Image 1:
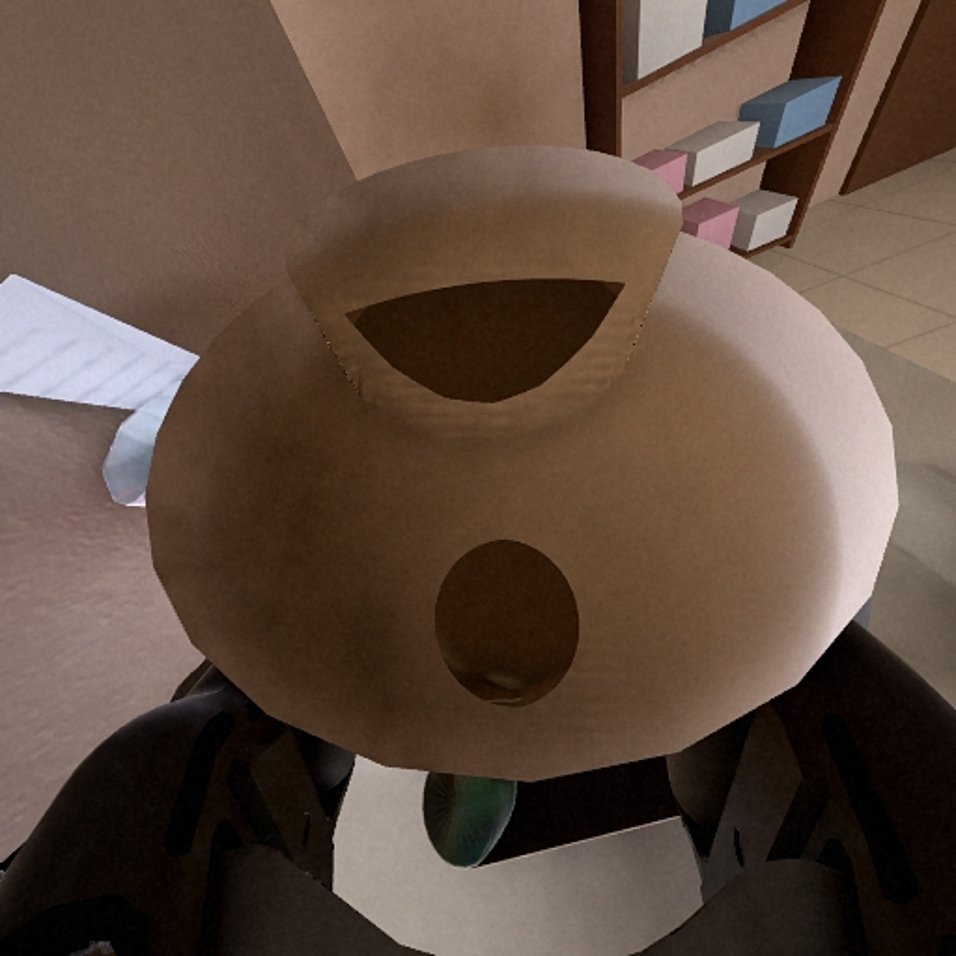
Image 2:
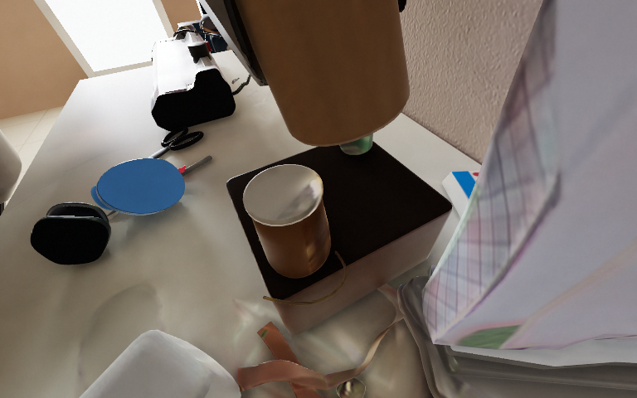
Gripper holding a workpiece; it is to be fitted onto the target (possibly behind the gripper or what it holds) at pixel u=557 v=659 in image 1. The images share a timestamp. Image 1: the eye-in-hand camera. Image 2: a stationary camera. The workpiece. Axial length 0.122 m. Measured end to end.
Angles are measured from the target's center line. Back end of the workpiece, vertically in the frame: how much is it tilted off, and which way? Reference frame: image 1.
6°, down
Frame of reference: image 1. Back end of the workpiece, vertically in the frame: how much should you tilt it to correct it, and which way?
6°, up
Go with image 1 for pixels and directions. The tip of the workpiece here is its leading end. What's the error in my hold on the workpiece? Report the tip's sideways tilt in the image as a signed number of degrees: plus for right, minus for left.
-14°
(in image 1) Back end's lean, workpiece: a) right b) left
a
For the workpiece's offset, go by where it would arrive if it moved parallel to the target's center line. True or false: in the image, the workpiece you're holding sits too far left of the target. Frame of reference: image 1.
True
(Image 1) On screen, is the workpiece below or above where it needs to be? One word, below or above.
above
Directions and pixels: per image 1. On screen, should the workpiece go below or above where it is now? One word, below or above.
below
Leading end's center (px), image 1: (503, 589)
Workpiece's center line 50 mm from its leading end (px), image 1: (500, 551)
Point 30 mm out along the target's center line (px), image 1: (548, 651)
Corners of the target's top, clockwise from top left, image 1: (421, 591), (628, 513), (808, 784), (451, 876)
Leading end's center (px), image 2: (346, 111)
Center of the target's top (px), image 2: (329, 191)
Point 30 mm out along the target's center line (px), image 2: (328, 163)
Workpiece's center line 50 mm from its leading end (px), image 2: (317, 10)
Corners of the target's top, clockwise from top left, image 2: (223, 179), (360, 129), (458, 206), (273, 305)
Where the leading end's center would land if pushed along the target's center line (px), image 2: (344, 202)
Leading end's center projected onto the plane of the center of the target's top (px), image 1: (539, 629)
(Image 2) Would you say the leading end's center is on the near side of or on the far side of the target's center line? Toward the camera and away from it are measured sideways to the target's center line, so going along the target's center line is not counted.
Near side
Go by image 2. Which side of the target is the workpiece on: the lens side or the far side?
the lens side
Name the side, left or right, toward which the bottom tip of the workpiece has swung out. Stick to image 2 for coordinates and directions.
right
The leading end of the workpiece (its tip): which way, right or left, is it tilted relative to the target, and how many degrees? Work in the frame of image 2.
Right, 16°
